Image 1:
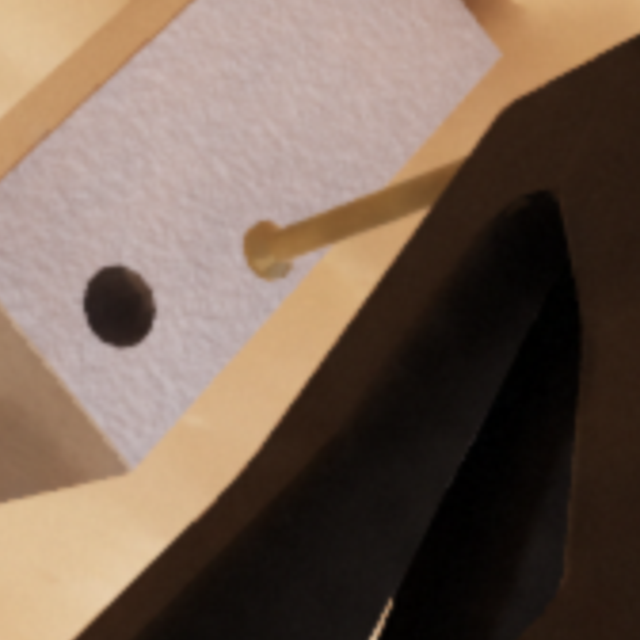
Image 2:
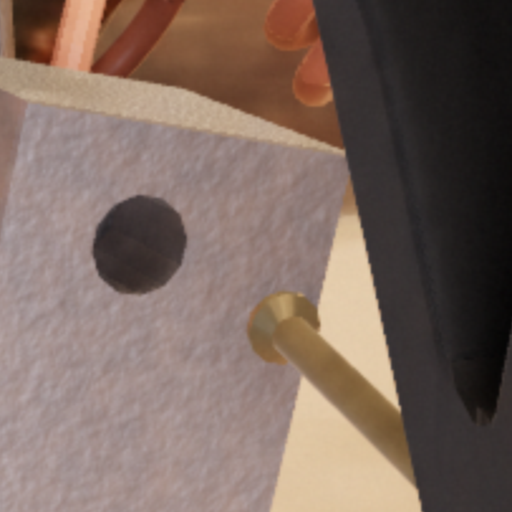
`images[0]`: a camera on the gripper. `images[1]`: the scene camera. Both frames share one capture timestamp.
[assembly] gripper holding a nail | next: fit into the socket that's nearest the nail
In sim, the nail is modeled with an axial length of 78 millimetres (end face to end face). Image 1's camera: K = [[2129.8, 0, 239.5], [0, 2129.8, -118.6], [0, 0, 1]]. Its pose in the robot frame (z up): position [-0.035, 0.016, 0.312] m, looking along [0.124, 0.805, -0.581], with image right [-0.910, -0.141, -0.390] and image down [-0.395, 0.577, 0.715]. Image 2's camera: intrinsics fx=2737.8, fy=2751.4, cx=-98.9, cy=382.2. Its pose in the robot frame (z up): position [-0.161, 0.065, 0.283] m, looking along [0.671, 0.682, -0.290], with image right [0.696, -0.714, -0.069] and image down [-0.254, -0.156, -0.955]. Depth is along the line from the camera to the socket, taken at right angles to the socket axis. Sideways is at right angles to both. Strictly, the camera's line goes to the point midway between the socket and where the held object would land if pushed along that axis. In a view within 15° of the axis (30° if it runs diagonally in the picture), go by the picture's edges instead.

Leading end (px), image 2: (278, 322)
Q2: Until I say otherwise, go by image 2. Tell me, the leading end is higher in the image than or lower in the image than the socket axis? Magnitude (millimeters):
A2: 0 mm
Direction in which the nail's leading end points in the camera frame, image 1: [-0.64, 0.36, 0.68]
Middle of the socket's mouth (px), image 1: (119, 306)
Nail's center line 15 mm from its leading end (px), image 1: (393, 203)
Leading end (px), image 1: (261, 253)
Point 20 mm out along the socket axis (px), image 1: (246, 261)
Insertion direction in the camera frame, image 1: [-0.54, 0.33, 0.77]
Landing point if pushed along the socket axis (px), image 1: (120, 303)
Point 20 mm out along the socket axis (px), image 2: (263, 311)
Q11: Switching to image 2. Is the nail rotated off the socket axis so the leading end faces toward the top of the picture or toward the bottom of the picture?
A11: Up
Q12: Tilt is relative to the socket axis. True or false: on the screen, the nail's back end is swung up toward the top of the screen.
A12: False
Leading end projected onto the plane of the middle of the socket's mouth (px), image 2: (140, 248)
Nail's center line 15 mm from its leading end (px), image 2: (373, 414)
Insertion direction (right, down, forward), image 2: [-0.32, -0.25, 0.91]
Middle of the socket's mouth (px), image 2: (139, 245)
